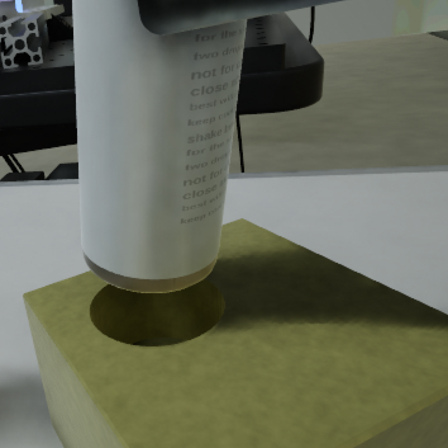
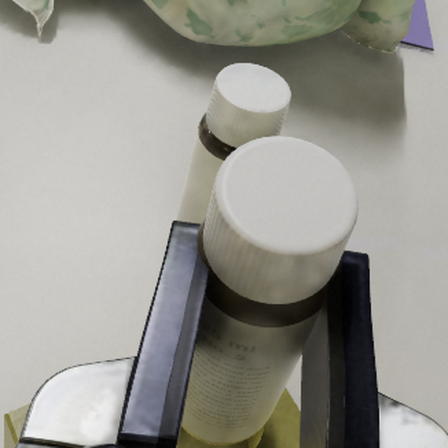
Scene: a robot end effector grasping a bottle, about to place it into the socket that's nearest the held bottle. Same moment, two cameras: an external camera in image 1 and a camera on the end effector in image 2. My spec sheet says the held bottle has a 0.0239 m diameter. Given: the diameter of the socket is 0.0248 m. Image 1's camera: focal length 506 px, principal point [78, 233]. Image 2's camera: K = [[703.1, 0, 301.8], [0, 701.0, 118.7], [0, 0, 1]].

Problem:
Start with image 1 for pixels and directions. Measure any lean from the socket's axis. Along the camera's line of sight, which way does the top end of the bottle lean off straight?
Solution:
Toward the camera

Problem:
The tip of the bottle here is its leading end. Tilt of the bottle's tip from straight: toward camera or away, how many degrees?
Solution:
Away, 4.4°

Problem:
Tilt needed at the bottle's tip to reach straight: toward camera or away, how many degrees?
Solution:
Toward, 4.4°

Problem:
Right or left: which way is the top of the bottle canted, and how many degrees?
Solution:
Right, 6.7 degrees

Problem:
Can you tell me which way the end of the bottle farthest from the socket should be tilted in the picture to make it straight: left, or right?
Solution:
Left
